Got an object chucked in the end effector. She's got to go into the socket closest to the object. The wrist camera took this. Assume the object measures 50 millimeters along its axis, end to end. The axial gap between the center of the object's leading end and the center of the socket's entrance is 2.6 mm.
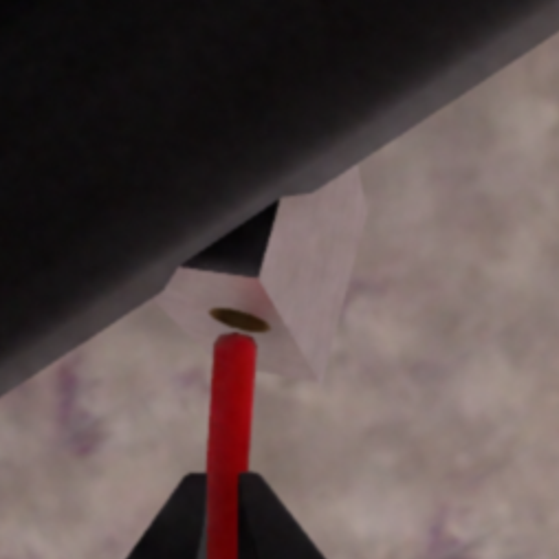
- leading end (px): (236, 332)
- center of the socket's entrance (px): (239, 320)
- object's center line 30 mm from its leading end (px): (222, 533)
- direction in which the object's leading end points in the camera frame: [0.06, -0.99, -0.15]
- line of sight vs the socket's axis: 73°
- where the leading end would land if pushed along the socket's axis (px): (241, 315)
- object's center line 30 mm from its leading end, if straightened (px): (179, 534)
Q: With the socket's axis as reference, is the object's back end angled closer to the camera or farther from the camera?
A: farther
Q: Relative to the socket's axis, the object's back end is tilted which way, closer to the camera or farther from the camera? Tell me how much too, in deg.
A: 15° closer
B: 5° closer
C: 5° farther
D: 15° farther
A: D
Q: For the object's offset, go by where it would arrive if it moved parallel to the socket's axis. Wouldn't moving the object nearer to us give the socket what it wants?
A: No
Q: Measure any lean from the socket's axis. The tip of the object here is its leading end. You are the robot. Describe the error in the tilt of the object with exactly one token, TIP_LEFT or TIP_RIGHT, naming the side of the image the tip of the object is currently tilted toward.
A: TIP_LEFT
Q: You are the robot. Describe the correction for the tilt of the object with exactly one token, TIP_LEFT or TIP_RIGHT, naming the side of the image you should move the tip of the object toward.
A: TIP_RIGHT
